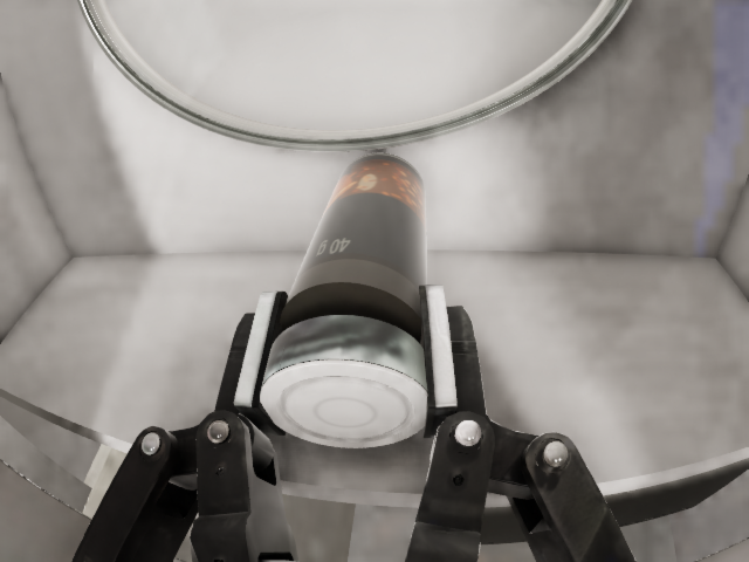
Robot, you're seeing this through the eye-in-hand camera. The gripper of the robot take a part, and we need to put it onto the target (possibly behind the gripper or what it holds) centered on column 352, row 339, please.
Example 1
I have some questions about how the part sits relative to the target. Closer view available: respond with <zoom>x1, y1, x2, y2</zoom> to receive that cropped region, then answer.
<zoom>220, 190, 500, 470</zoom>
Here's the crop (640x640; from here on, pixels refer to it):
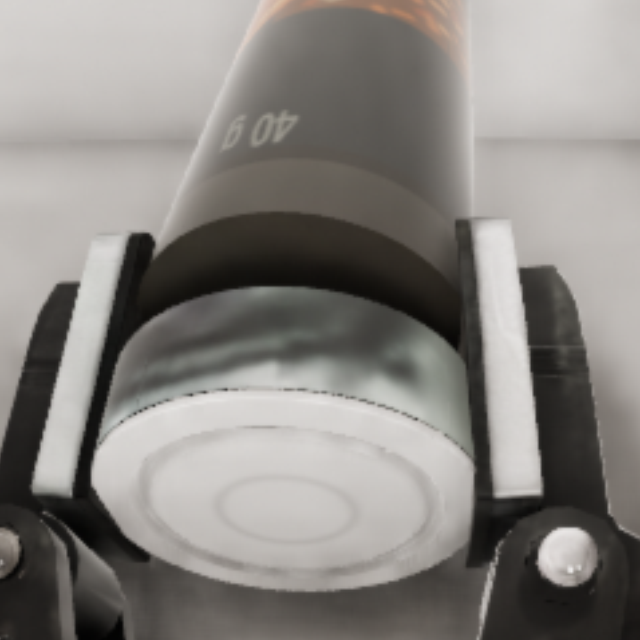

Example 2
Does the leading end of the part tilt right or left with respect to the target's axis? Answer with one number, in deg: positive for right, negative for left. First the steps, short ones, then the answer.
Leading end at [293, 412]
10 mm back along its center line: [288, 489]
If it were straight, that would be at [279, 488]
The difference has a component of 8.7 px right
At about 9.66 px/mm, that's 8.7 / 9.66 = 0.9 mm
Its tail end leans asin(0.9 / 10) = 5° that way, so its leading end points left
=> -5

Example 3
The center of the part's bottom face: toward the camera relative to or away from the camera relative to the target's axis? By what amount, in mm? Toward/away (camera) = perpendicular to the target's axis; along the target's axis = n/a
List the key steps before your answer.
Leading end at [293, 412], target at [302, 343]
Gap along the axis ≈ 9.3 mm
Pushed straight on, it lands at [305, 349]
Its miss has a component of 4.9 px away from the camera
Scale that way ≈ 5.43 px/mm
Offset = 4.9 / 5.43 = 0.9 mm
=> away, 0.9 mm

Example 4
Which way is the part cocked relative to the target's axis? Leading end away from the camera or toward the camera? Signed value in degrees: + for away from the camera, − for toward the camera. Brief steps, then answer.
If it were straight, the part would be seen about 55° from end-on
It's seen about 55° from end-on
Its tail end leans 55 - 55 = 0°
=> 0

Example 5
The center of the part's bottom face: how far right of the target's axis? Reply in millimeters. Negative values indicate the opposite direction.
0.5
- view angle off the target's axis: 50°
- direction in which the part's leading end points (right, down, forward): [0.02, -0.65, 0.76]
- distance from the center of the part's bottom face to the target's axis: 1.0 mm
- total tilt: 5°
